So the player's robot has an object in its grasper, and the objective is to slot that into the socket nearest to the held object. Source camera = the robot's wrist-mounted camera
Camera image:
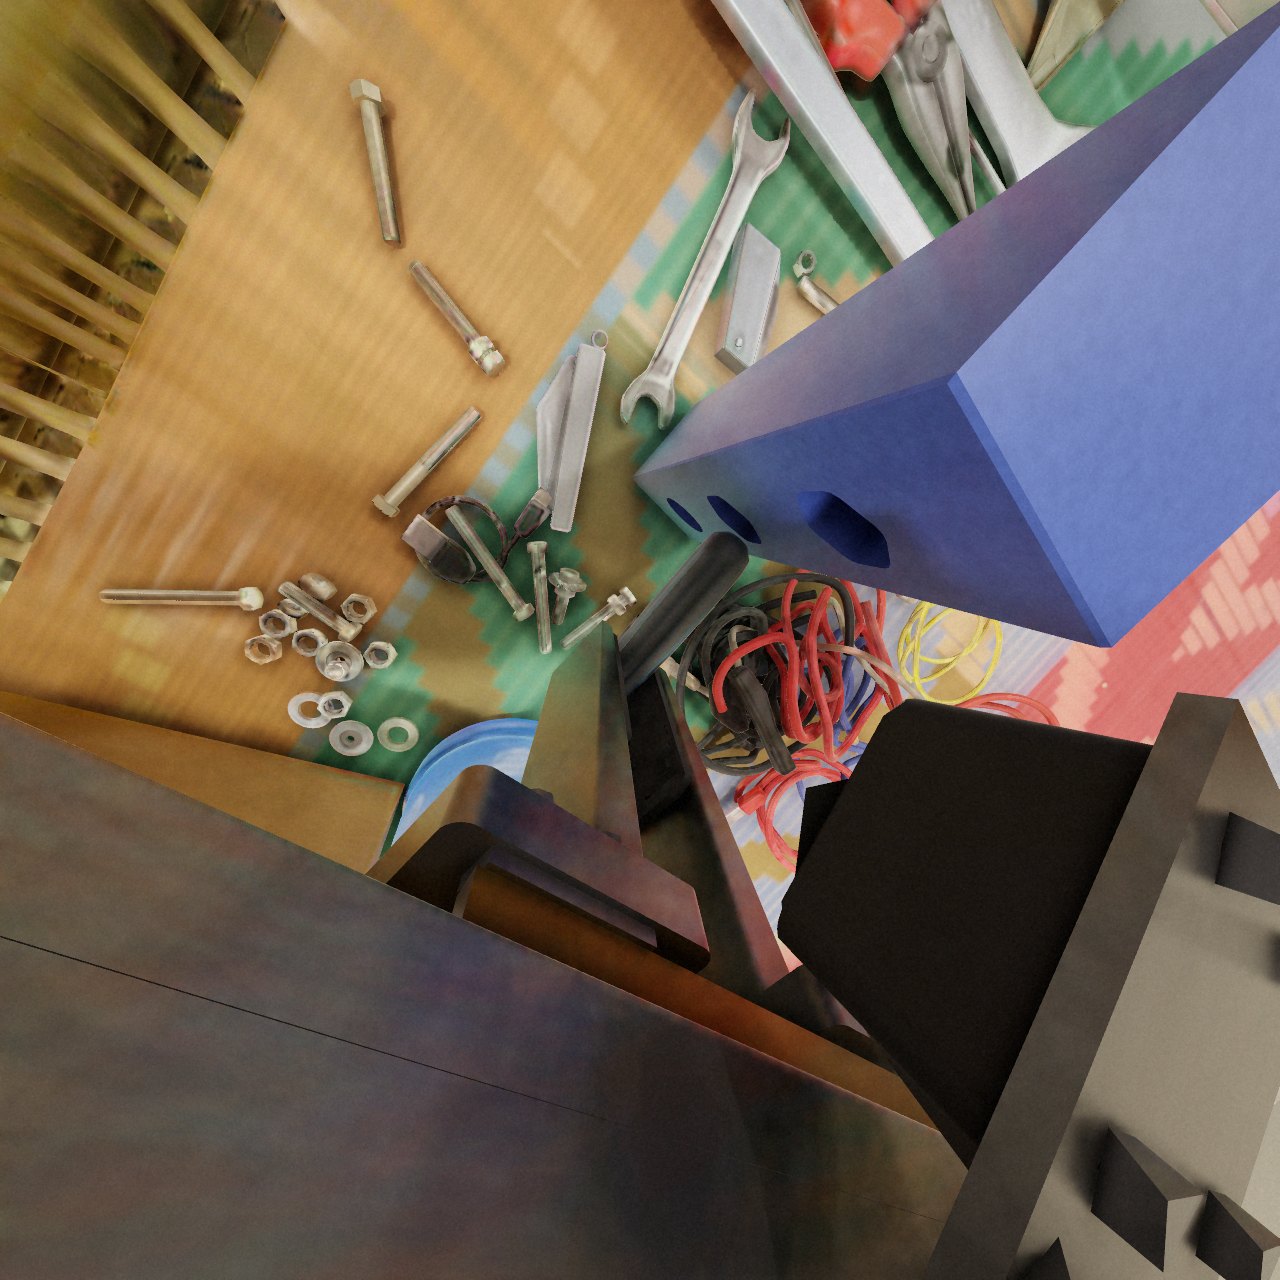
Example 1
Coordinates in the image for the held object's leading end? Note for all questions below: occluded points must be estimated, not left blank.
[737, 539]
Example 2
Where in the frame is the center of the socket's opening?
[733, 520]
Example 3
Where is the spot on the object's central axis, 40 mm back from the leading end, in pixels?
[645, 646]
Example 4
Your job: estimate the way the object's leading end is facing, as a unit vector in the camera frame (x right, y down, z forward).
[0.65, -0.76, -0.06]
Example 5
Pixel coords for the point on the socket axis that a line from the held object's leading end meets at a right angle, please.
[723, 530]
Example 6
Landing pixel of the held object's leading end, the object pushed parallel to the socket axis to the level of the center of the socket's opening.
[748, 528]
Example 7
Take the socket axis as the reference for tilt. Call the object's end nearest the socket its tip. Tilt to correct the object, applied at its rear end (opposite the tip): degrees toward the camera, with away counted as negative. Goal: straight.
-2°
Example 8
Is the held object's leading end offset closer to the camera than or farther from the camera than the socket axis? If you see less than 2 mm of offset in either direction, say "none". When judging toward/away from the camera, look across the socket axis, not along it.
Closer
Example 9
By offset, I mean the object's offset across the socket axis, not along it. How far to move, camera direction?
4.0 mm away from the camera.
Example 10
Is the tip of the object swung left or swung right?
It's swung left.
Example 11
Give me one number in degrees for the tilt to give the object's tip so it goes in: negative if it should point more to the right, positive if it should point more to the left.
-2°
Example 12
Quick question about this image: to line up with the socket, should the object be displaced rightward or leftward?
It should be displaced leftward.
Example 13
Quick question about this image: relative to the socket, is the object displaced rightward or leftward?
It's displaced rightward.
